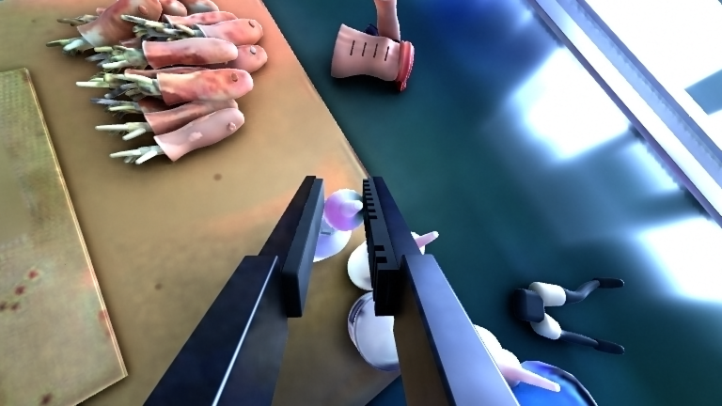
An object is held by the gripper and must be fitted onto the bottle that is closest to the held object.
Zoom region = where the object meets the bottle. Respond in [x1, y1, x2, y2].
[240, 130, 390, 280]
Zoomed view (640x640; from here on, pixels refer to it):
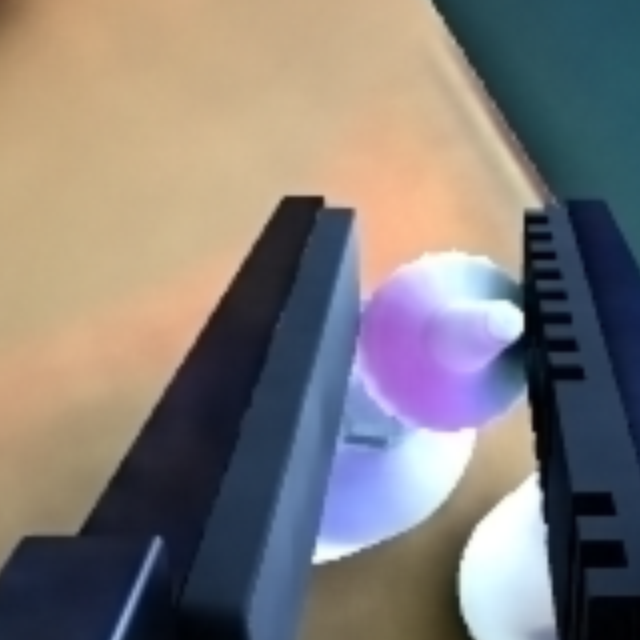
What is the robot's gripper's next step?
Swing the object's back end 12.6° up in the image, pivoting on its lower end. Shift the object 4.6 mm left and 1.5 mm up in the image. Then push it straight on.
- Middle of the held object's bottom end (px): (438, 346)
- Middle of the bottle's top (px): (374, 386)
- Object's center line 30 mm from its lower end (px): (486, 325)
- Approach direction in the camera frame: [-0.19, 0.30, 0.93]
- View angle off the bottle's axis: 13.9°
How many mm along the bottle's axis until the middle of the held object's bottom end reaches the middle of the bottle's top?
Hard to tell when looking along the axis: probably 15 to 29 mm. A side view would help.
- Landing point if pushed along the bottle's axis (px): (412, 400)
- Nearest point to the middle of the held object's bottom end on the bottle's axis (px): (392, 328)
